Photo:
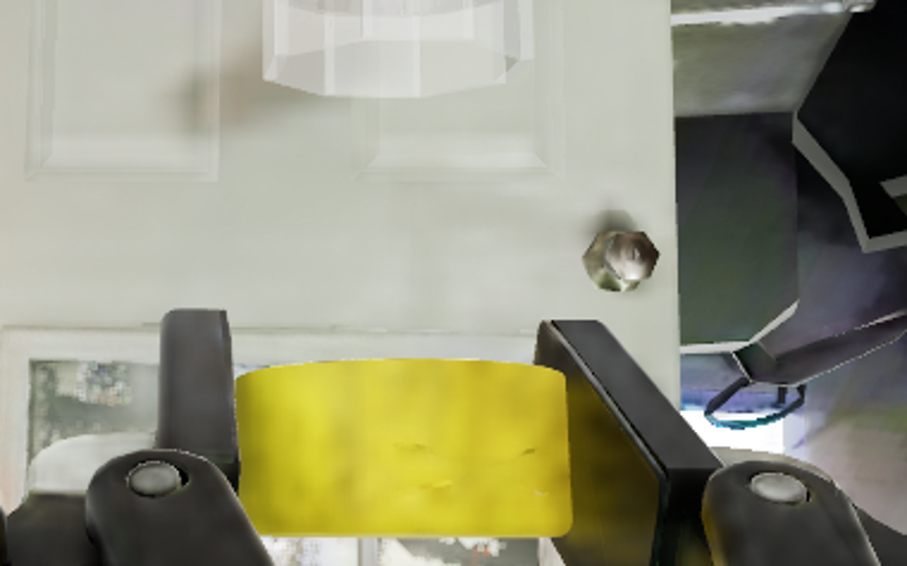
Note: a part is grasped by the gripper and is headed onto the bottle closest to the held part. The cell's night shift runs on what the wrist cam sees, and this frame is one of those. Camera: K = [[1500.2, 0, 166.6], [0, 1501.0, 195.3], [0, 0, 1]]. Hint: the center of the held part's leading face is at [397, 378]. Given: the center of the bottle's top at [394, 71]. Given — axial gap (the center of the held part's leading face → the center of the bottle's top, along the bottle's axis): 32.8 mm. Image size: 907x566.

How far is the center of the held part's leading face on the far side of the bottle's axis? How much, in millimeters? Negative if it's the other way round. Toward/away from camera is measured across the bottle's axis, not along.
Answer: 1.6
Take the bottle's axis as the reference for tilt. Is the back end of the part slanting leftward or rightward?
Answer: It slants rightward.
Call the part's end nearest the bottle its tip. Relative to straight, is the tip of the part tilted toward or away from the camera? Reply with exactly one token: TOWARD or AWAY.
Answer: AWAY
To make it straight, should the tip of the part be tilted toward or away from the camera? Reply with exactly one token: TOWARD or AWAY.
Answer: TOWARD
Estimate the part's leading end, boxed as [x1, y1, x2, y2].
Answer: [233, 357, 564, 395]
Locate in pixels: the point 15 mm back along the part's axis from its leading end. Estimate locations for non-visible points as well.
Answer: [401, 524]
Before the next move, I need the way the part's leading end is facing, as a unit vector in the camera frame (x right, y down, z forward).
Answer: [0.00, -0.97, 0.23]
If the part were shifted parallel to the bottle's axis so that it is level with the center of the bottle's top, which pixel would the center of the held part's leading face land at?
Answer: [395, 74]
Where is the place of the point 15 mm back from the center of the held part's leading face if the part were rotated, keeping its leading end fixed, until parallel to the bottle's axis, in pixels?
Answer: [397, 524]
